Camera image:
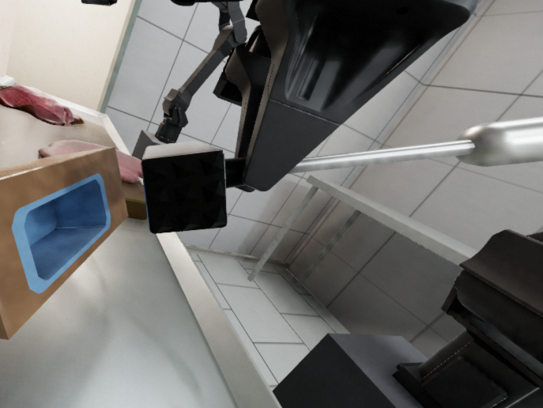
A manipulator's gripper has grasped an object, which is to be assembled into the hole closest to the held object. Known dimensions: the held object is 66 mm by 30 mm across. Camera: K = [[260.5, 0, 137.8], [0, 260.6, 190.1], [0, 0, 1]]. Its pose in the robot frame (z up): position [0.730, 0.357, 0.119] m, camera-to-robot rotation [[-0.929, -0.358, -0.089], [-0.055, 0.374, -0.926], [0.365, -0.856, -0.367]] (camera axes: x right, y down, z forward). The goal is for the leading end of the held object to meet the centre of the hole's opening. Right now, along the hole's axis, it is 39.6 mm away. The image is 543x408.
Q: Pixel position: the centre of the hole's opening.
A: (75, 221)
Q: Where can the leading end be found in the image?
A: (146, 182)
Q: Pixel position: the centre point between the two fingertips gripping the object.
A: (249, 189)
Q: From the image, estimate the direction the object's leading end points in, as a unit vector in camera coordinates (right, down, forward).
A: [-0.99, 0.11, 0.08]
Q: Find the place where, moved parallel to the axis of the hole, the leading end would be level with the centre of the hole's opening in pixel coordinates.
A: (76, 189)
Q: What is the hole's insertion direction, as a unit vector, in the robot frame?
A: [0.81, -0.23, -0.54]
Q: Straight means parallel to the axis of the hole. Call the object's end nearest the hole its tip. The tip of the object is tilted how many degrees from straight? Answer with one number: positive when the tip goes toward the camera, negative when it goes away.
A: +14.9°
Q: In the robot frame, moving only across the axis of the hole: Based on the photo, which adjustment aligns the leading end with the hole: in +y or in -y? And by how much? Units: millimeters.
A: +y, 9 mm
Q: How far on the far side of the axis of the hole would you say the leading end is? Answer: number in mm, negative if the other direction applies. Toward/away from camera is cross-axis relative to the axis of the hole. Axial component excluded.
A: 3
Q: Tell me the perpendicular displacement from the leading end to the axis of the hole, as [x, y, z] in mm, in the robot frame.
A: [-6.0, 9.1, -12.8]
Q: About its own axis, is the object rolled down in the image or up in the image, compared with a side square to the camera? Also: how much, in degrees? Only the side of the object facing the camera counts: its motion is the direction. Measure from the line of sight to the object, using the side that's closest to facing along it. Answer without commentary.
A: Down, 11.6 degrees
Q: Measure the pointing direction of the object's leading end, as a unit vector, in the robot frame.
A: [0.88, 0.02, -0.48]
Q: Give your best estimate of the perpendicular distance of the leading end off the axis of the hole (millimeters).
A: 17 mm
